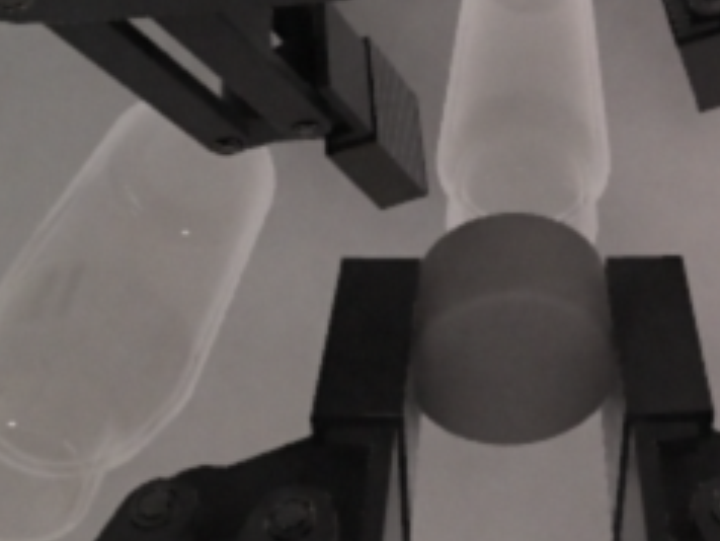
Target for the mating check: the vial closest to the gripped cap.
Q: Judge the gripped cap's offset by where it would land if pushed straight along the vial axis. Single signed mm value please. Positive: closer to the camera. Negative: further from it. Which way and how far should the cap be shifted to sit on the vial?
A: 4.7
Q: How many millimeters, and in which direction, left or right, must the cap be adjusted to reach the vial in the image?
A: 1.0 mm, right
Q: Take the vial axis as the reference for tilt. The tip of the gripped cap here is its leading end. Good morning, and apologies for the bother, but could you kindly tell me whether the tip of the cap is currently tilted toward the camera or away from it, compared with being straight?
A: Toward
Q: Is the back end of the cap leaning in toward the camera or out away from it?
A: away
